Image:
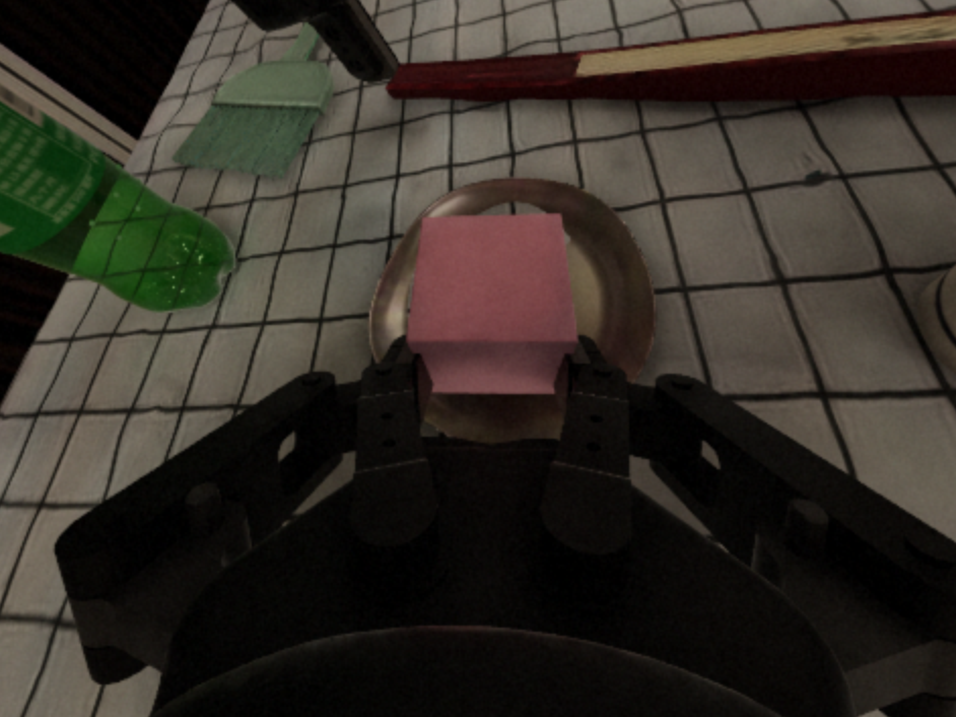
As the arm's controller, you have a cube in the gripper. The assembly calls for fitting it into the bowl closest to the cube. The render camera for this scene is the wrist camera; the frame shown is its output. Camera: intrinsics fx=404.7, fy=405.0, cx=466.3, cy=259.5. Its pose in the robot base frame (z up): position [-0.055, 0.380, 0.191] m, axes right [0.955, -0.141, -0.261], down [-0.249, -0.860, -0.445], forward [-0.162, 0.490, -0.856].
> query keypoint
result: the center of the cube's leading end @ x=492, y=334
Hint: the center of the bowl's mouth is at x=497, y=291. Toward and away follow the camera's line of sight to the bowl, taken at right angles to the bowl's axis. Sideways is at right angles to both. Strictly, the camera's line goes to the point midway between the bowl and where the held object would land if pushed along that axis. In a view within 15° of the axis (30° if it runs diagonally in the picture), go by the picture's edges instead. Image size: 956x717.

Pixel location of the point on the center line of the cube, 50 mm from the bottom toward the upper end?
x=490, y=269
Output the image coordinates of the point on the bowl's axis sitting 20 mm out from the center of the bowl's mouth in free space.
x=488, y=274
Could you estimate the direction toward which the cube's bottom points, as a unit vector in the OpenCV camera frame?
[0.06, 0.58, 0.81]
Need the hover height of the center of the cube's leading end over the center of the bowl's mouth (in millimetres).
13.7 mm
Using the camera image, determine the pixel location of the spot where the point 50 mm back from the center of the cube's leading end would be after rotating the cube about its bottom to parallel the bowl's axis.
x=460, y=290
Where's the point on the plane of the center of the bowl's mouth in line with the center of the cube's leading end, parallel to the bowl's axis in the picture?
x=498, y=343
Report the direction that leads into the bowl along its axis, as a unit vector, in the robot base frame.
[0.00, 0.00, -1.00]
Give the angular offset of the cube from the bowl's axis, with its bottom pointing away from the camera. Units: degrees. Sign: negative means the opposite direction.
-2
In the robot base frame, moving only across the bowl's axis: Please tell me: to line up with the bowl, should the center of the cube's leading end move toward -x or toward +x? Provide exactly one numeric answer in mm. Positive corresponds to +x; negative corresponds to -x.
4.2
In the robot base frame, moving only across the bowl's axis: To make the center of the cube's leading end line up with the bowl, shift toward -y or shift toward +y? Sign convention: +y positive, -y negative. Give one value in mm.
25.3
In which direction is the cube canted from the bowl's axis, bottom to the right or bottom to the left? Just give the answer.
left
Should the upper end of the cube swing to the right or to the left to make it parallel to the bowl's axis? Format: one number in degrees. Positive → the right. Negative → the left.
-14
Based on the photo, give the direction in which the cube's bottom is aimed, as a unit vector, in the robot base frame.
[-0.22, -0.11, -0.97]
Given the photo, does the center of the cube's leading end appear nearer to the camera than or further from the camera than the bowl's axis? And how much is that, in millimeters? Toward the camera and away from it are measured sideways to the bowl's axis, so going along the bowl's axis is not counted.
nearer, 22.5 mm
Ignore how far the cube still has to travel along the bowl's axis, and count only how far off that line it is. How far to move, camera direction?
22.5 mm away from the camera.
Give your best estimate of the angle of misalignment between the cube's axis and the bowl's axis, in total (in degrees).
14 degrees
